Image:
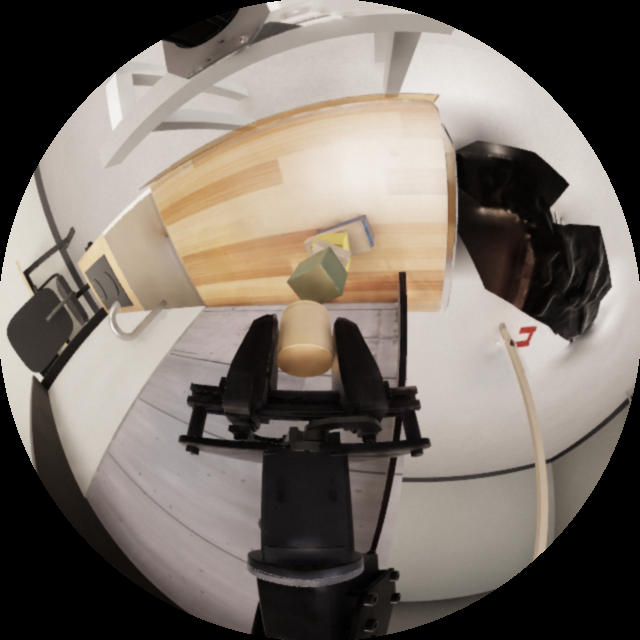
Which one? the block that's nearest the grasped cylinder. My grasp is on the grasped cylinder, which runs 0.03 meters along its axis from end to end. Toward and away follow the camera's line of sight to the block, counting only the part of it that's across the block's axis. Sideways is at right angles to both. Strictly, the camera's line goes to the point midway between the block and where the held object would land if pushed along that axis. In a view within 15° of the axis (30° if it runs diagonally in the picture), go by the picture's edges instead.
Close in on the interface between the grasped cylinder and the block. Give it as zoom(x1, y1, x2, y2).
zoom(250, 240, 410, 400)
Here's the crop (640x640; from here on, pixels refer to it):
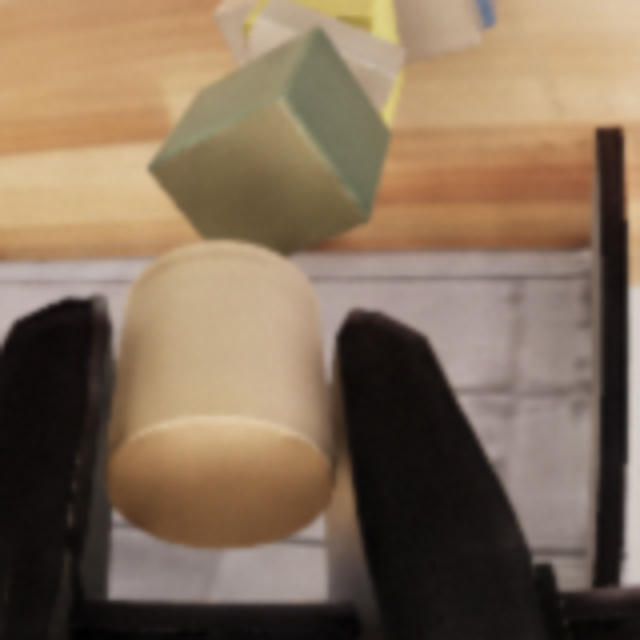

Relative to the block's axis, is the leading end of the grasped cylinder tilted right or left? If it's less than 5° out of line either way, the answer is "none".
Left

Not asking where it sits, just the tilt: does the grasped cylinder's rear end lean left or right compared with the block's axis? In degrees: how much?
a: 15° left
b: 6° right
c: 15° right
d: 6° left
c

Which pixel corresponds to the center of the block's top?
(255,195)

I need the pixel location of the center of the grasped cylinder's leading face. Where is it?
(222,314)

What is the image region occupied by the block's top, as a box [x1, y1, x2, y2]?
[142, 95, 372, 281]

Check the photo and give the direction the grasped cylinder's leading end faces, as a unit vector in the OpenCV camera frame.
[-0.03, -0.70, 0.71]

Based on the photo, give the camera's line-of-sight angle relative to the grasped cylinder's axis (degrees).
44°

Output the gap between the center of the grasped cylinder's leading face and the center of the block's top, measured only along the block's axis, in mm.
31 mm

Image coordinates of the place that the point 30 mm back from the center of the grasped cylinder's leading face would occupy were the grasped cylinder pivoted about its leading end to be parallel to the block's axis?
(153,477)
